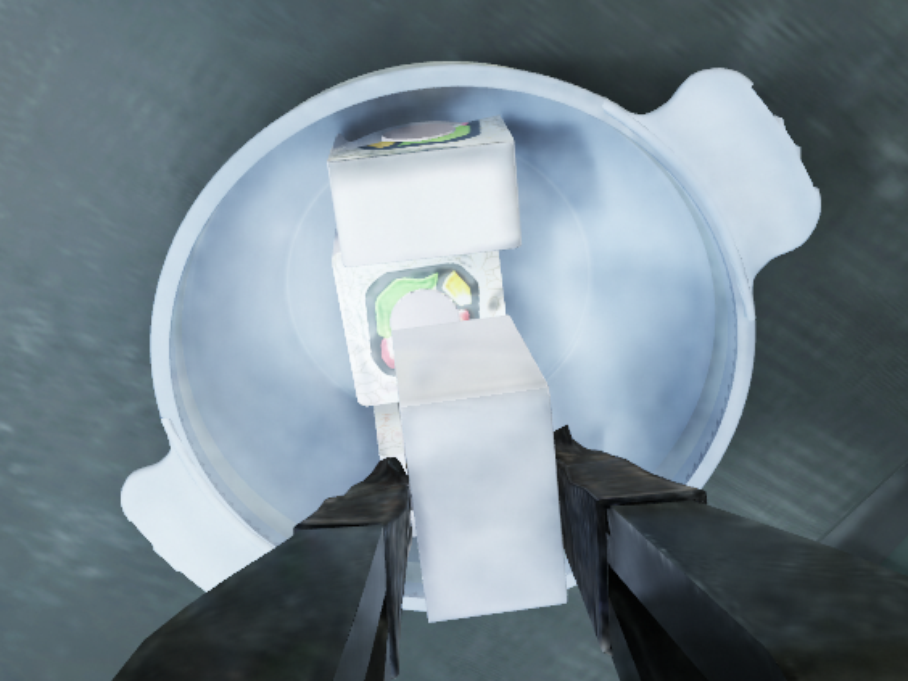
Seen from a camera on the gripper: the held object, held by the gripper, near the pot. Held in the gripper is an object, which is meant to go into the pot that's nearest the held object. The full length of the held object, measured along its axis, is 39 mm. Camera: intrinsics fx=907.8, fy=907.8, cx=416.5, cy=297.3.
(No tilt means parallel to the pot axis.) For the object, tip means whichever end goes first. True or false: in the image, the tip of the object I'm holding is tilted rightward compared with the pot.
False

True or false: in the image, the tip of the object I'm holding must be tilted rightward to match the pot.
True

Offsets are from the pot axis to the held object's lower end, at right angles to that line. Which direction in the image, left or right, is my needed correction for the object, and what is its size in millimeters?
Right, 0.6 mm

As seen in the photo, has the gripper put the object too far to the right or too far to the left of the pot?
It has put it too far to the left.

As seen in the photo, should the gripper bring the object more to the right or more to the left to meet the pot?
It should bring it more to the right.

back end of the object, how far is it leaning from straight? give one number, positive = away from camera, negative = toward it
-5.0°

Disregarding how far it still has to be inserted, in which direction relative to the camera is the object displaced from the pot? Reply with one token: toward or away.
away

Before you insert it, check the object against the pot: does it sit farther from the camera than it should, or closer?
Farther

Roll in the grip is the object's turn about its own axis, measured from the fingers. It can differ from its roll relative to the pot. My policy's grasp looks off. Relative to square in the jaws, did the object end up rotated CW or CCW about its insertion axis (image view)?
CCW

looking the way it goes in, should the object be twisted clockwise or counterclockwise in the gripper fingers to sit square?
clockwise
